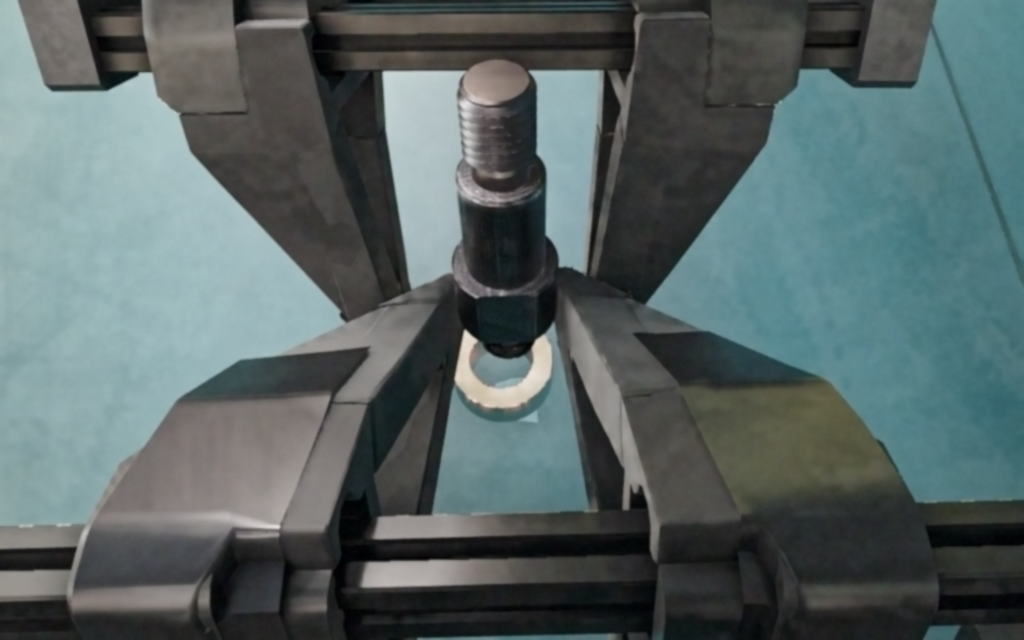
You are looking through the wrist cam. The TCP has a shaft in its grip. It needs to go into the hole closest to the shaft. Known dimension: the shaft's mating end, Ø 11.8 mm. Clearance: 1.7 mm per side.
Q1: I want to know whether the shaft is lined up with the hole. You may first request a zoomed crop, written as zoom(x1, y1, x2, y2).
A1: zoom(400, 170, 680, 450)
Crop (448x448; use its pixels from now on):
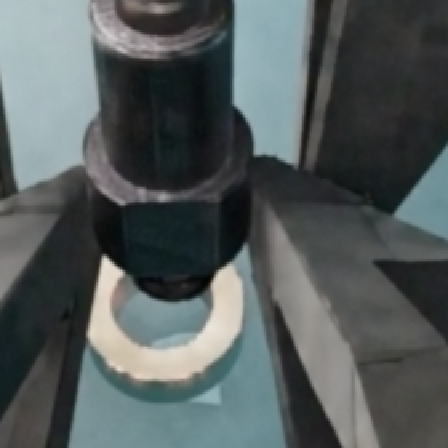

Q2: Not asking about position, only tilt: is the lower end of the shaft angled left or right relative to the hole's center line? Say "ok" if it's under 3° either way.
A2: ok

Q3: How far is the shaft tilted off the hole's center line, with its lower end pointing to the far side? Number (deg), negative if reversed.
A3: -8.3

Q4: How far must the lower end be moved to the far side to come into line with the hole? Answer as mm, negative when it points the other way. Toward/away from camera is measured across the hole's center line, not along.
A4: +5.5
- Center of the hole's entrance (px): [162, 302]
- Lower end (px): [172, 271]
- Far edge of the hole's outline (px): [157, 257]
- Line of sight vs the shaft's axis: 34.3°
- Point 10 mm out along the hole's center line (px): [159, 274]
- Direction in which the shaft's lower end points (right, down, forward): [0.02, 0.58, 0.81]
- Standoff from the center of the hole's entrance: 21.7 mm
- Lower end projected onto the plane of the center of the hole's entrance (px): [178, 334]
